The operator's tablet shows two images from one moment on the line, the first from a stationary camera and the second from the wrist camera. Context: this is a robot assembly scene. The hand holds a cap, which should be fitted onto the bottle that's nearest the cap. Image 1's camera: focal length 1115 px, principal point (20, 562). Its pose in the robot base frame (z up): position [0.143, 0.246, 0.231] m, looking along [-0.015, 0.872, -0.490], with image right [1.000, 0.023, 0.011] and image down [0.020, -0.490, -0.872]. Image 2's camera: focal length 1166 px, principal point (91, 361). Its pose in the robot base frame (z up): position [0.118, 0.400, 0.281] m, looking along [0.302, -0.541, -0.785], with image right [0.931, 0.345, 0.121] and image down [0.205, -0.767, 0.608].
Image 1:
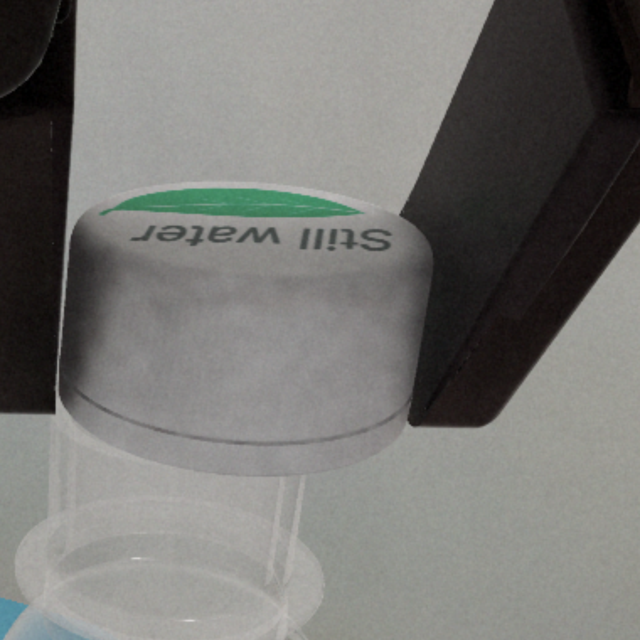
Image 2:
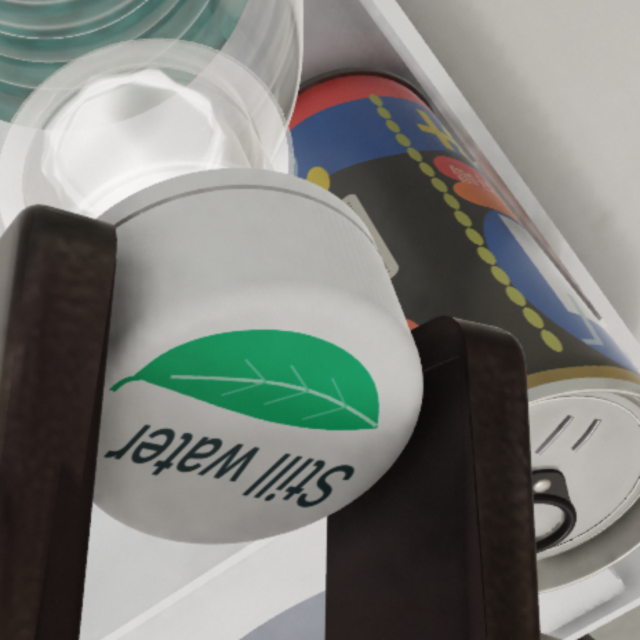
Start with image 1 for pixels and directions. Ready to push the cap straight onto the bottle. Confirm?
Not yet. Tilt the cap's back end 4° further from the camera, pivoting on its leading end. Shift the cap 4.5 mm to the left and 1.1 mm further from the camera. Then guide it straight on.
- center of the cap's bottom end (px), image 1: (229, 395)
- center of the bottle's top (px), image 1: (180, 413)
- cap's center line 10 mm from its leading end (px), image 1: (241, 293)
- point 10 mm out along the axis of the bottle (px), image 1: (188, 312)
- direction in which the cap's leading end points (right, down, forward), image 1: [-0.01, 0.84, 0.55]
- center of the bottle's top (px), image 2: (173, 272)
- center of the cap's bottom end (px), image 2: (212, 312)
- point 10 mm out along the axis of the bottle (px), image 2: (193, 335)
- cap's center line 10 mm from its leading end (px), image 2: (231, 383)
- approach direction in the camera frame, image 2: [-0.12, -0.61, 0.78]
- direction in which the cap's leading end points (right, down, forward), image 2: [-0.10, -0.66, 0.74]
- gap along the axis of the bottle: 2.6 mm
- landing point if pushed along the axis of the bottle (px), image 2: (206, 297)
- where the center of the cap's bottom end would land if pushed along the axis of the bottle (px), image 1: (226, 420)
